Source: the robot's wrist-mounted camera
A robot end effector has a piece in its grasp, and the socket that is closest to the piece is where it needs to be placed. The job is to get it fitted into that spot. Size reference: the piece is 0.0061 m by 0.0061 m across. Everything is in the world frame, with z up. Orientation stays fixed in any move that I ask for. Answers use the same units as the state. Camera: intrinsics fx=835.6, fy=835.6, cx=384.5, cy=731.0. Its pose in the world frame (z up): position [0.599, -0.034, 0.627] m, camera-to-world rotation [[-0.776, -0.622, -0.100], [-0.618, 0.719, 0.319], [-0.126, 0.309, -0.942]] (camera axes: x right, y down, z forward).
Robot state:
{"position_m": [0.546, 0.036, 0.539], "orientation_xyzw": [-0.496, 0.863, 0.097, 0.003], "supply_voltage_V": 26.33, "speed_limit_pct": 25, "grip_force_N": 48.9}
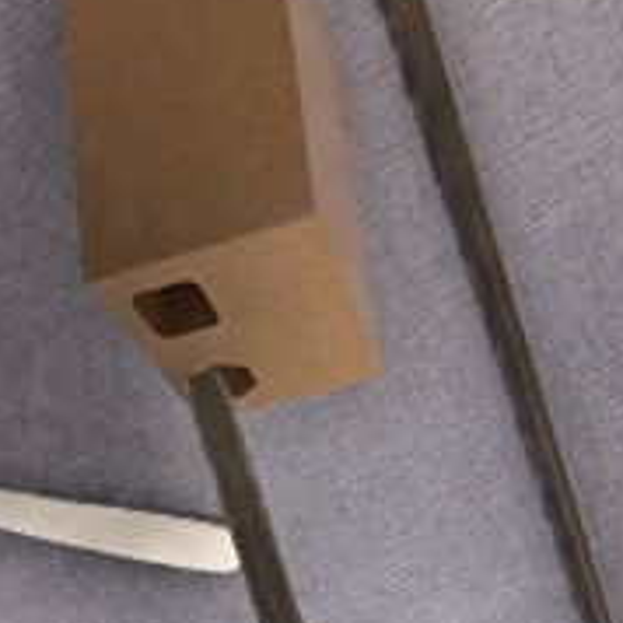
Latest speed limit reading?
25%
